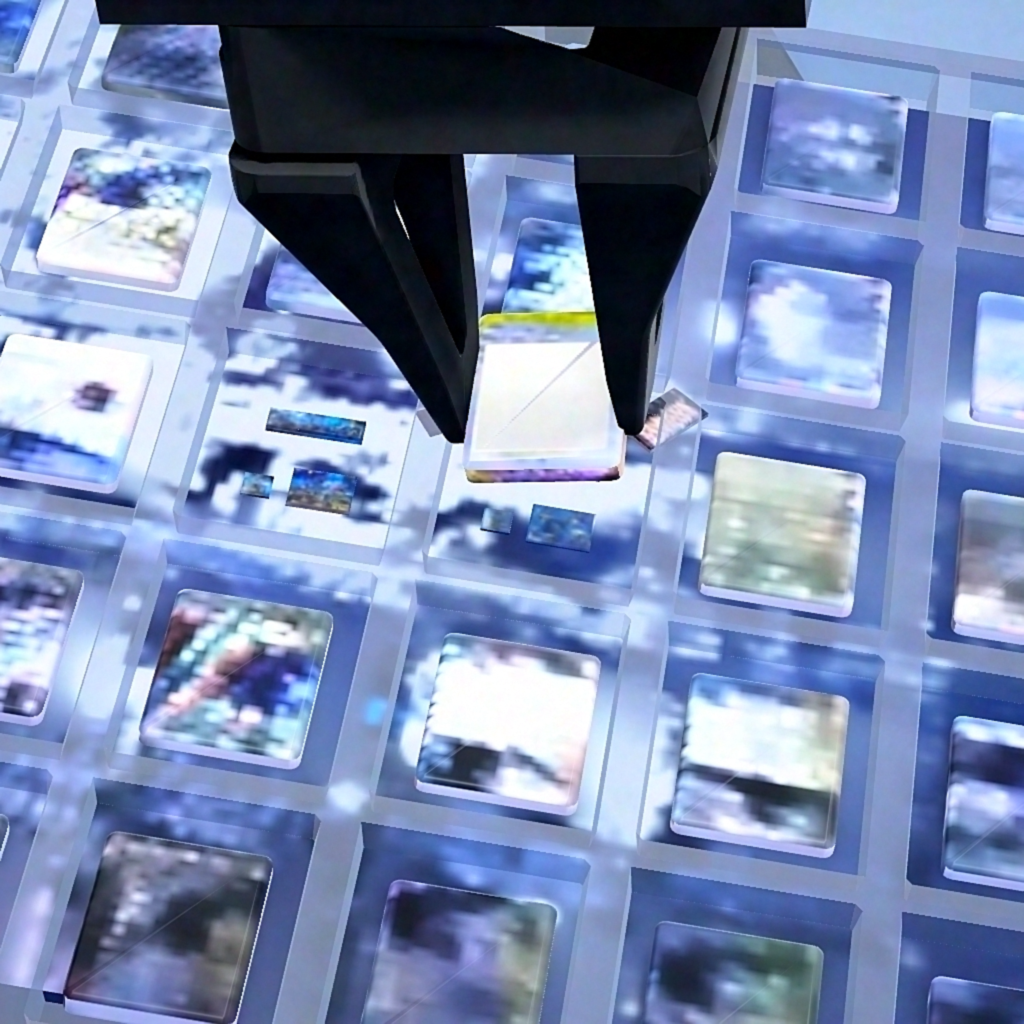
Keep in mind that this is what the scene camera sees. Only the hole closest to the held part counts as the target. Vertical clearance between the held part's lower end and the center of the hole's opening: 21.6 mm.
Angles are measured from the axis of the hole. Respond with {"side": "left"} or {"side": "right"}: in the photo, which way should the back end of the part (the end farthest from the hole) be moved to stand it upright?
{"side": "right"}
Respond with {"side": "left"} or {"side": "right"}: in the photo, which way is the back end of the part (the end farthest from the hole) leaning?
{"side": "left"}
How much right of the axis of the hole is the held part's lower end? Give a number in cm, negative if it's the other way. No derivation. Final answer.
-0.06
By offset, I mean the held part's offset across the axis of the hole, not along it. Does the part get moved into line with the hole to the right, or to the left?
right
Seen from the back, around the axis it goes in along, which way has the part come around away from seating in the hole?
Counterclockwise
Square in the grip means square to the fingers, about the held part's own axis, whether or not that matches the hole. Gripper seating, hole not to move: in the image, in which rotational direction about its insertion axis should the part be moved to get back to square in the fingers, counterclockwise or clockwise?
Clockwise
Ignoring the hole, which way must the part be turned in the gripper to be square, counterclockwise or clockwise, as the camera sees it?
It must be turned clockwise in the gripper.
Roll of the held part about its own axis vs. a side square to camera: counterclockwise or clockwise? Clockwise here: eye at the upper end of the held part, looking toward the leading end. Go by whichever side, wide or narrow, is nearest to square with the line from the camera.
clockwise
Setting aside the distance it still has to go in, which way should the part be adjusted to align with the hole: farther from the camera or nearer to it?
Farther
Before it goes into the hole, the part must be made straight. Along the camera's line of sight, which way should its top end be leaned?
Away from the camera
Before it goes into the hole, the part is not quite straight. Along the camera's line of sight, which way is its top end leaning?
Toward the camera
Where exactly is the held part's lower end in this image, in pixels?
(552, 405)
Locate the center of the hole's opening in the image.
(547, 474)
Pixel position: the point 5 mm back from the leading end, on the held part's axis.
(547, 387)
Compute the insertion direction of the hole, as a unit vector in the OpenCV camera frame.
[-0.08, 0.68, 0.73]
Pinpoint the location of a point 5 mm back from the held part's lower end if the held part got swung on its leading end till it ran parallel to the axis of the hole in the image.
(554, 384)
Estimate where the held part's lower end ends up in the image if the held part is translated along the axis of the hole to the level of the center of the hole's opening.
(540, 494)
